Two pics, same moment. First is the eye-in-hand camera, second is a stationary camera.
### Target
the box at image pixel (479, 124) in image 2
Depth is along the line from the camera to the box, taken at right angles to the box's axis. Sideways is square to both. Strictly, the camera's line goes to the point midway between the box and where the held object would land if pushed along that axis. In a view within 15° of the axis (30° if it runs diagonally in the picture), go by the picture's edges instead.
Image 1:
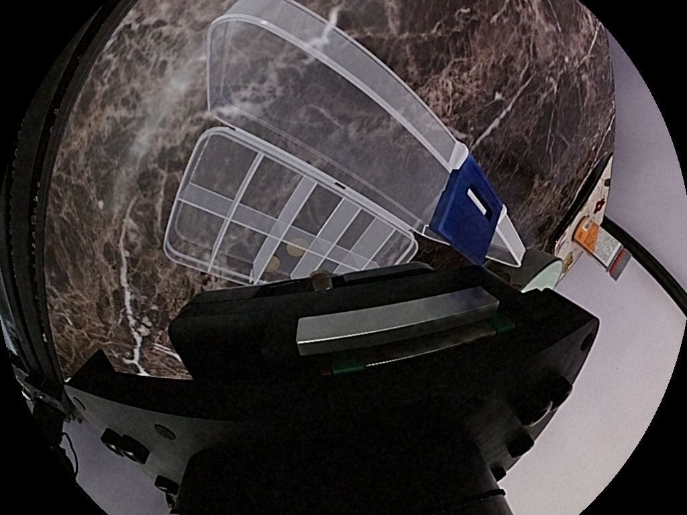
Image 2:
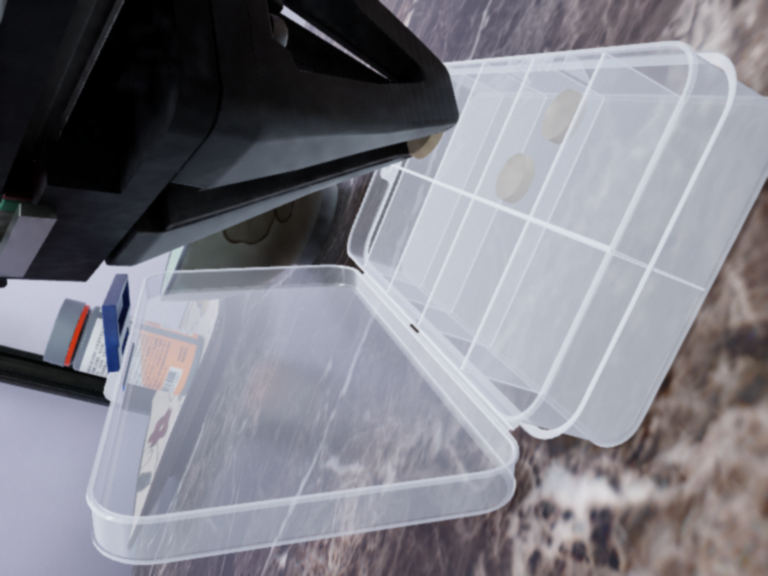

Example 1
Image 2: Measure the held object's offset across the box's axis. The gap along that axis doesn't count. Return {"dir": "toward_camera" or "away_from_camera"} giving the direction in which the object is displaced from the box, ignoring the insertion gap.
{"dir": "away_from_camera"}
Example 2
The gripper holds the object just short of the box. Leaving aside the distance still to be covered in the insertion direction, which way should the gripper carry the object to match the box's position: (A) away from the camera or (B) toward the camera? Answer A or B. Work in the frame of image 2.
B
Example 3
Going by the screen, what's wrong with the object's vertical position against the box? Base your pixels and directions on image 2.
It's low
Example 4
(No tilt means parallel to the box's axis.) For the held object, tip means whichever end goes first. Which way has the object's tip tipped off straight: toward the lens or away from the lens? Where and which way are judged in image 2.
Away from the lens, by 6.8°.
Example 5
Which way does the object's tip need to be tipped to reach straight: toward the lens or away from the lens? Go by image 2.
Toward the lens, by 6.8°.
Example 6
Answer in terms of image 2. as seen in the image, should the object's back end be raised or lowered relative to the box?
it should be lowered.
